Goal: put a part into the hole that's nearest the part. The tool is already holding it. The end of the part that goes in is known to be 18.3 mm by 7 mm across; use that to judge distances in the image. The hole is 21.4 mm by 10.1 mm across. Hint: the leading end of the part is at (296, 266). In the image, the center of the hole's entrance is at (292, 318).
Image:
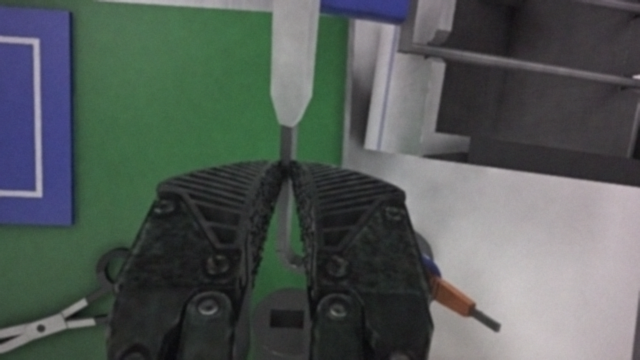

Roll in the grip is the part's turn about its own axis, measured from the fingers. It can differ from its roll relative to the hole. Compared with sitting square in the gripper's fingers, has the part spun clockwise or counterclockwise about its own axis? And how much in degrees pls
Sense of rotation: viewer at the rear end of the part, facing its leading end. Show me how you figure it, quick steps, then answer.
Across its leading end, its midline runs from (285, 262) to (306, 271)
Square in the fingers, that would run from (284, 266) to (308, 267)
So it's rolled about 25° clockwise
=> 25 deg clockwise
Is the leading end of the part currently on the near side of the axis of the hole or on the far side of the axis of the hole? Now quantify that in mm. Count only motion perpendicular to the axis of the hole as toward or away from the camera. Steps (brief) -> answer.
Leading end at (296, 266), hole at (292, 318)
Gap along the axis ≈ 32.2 mm
Pushed straight in, it lands at (292, 312)
Its miss has a component of 6.4 px to the far side
Scale that way ≈ 1.78 px/mm
Offset = 6.4 / 1.78 = 3.6 mm
=> 3.6 mm to the far side
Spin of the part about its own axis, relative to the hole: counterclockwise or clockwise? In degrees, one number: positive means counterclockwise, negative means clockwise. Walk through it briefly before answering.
Across its leading end, its midline runs from (285, 262) to (306, 271)
Matched to the hole, that would run from (284, 266) to (308, 267)
So it's rolled about 25° clockwise
=> -25
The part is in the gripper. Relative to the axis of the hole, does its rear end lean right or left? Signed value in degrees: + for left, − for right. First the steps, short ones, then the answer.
Leading end at (296, 266)
50 mm back along its center line: (304, 173)
If it were straight, that would be at (304, 173)
The difference has a component of 0.6 px left
At about 2.72 px/mm, that's 0.6 / 2.72 = 0.2 mm
Its rear end leans asin(0.2 / 50) = 0° that way
=> 0
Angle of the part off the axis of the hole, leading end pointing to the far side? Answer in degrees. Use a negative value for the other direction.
0
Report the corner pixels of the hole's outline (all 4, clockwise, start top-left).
(270, 309), (314, 310), (314, 329), (268, 327)
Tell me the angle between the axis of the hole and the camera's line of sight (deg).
36
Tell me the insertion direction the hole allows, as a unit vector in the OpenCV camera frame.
[-0.10, 0.80, 0.59]
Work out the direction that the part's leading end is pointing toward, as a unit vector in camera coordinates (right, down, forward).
[-0.09, 0.80, 0.59]
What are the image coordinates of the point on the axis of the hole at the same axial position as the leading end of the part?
(296, 273)
